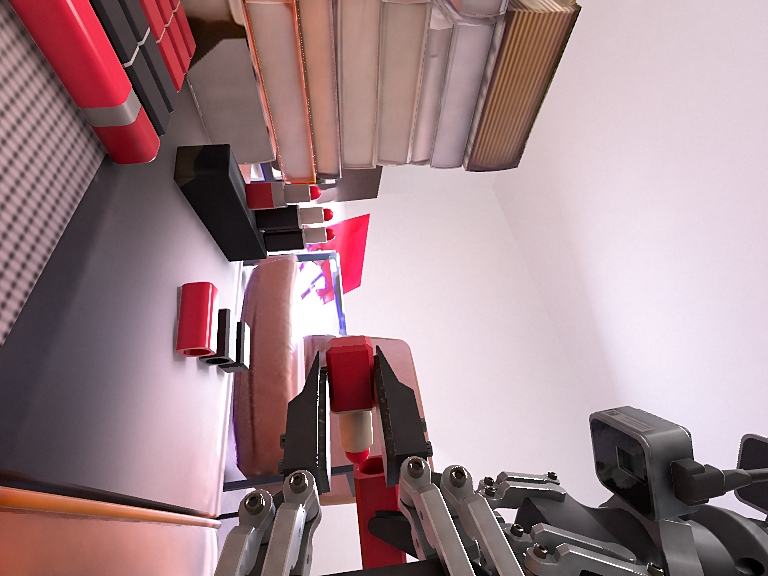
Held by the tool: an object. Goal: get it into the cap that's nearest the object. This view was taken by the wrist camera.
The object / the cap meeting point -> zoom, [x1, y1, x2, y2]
[250, 340, 420, 510]
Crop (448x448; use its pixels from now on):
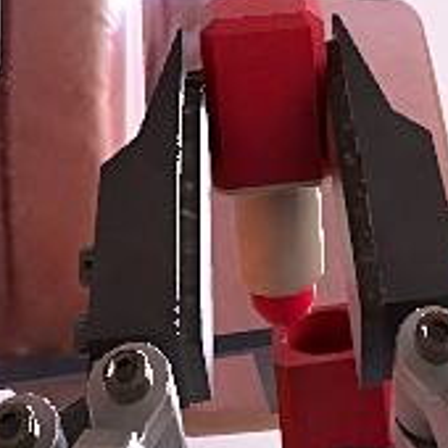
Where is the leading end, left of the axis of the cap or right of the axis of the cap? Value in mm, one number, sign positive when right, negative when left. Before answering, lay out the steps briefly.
Leading end at [285, 318], cap at [328, 331]
Gap along the axis ≈ 3.3 mm
Pushed straight in, it lands at [286, 336]
Its miss has a component of 42.4 px left
Scale that way ≈ 5.54 px/mm
Offset = 42.4 / 5.54 = 7.7 mm
Final answer: -7.7
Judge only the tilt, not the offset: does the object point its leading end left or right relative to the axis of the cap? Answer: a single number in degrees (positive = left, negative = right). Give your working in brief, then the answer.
Leading end at [285, 318]
50 mm back along its center line: [263, 53]
If it were straight, that would be at [259, 44]
The difference has a component of 4.3 px right
At about 5.68 px/mm, that's 4.3 / 5.68 = 0.8 mm
Its tail end leans asin(0.8 / 50) = 1° that way, so its leading end points left
Final answer: 1
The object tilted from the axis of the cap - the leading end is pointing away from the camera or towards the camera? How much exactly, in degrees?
away, 7°
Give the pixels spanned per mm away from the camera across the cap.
2.7
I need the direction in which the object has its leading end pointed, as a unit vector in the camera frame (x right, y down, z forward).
[0.06, 0.99, 0.15]
